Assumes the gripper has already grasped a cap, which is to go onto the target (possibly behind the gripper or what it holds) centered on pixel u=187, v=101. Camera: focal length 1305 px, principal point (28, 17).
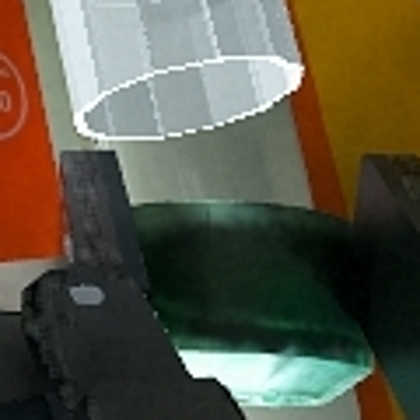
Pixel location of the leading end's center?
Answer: (218, 227)

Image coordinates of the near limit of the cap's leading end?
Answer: (211, 198)

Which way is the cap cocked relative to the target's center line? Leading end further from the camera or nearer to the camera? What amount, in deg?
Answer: Nearer, 1 degree

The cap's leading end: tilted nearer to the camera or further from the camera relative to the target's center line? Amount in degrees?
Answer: Nearer, 1 degree

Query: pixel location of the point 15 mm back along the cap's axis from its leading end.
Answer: (219, 337)

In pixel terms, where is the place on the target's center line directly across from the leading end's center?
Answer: (217, 224)

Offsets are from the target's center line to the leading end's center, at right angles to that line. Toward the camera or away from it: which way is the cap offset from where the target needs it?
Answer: Away

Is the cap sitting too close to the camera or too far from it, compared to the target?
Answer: Too far

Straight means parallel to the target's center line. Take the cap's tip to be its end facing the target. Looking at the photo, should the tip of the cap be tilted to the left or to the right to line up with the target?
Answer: To the left.

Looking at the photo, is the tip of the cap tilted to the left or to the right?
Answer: To the right.

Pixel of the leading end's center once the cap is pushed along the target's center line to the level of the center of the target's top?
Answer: (189, 106)
